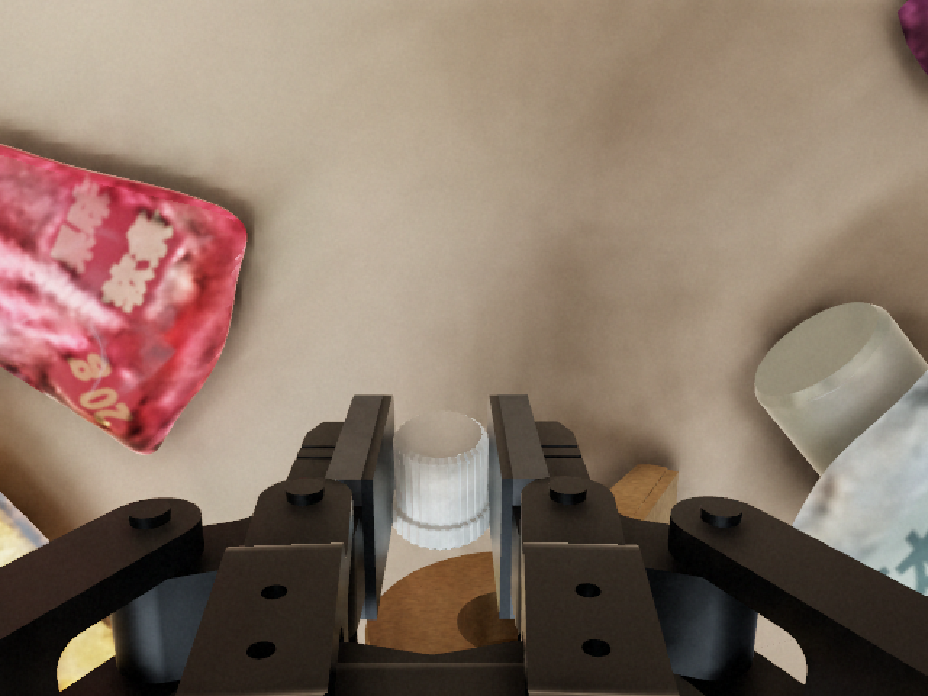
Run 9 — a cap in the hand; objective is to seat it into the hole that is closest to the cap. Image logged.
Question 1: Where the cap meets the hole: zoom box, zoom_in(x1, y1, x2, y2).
zoom_in(240, 276, 660, 696)
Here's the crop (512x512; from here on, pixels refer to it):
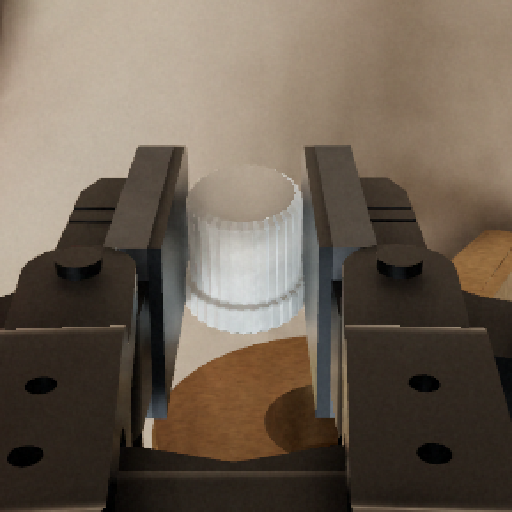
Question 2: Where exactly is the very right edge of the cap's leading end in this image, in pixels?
(309, 296)
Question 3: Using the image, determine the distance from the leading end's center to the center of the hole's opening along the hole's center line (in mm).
19 mm
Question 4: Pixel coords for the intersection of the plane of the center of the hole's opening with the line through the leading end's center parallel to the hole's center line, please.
(247, 411)
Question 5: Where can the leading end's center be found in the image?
(246, 295)
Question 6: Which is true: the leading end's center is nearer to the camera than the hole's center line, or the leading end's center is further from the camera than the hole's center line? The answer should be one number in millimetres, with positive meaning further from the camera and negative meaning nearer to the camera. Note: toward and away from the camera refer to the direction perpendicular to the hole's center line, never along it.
2
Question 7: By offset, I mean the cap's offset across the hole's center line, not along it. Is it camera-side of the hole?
No.
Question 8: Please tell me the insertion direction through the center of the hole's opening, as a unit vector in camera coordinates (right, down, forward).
[0.01, 0.97, 0.26]
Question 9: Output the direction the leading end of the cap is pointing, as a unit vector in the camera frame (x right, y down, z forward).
[-0.01, 0.88, 0.48]
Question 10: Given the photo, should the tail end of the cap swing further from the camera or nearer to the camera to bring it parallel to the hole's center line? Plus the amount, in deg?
further, 13.6°
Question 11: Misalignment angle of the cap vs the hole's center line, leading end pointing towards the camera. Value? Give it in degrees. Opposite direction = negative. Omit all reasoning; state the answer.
-13.6
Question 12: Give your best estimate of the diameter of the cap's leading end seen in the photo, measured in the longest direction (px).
125 px
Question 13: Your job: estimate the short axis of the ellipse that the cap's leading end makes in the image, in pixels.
80 px
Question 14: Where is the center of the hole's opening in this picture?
(338, 420)
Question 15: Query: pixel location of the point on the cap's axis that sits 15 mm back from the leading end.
(245, 210)
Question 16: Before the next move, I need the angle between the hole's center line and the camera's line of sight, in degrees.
58.4°
